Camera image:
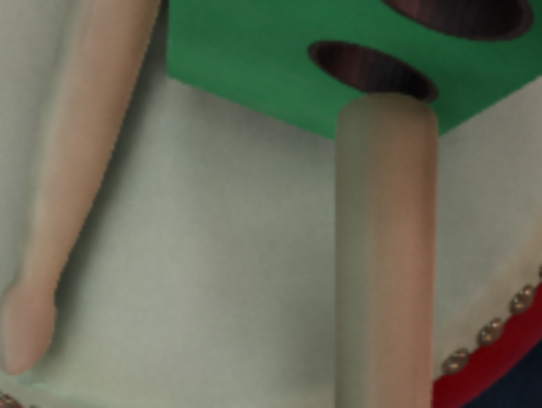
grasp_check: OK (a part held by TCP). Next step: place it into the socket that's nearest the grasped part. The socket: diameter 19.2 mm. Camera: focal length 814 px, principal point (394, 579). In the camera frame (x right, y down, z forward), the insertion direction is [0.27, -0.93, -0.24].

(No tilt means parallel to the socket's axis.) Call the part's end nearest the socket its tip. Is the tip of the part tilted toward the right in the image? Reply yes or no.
no
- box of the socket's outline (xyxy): [315, 44, 430, 100]

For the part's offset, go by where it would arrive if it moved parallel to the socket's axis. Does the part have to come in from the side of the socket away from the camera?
No

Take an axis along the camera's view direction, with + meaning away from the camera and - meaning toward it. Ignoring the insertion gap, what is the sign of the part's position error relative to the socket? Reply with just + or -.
-
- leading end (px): (387, 103)
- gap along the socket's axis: 4.4 mm

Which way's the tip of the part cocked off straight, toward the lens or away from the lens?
Away

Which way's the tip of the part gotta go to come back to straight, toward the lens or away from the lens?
Toward

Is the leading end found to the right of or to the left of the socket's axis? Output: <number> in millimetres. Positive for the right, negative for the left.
3.3
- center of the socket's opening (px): (373, 74)
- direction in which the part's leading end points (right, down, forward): [0.02, -0.98, -0.21]
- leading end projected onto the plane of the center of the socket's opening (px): (395, 73)
